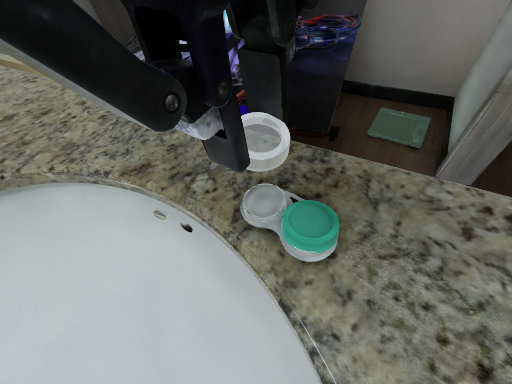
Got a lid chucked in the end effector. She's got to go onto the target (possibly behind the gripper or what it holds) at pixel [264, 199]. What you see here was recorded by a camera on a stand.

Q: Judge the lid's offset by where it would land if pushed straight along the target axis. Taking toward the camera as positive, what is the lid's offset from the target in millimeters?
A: -7.0 mm

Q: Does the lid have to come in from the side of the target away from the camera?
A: Yes

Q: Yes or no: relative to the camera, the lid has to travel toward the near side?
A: Yes

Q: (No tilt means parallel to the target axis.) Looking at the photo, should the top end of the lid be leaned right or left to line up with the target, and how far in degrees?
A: Left, 8°

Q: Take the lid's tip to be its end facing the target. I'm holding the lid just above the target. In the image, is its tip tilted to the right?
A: No

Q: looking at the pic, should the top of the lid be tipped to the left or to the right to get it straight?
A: left

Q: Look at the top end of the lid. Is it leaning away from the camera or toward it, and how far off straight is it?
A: Toward the camera, 12 degrees

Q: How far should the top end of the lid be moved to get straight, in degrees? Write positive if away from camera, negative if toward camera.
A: +12°
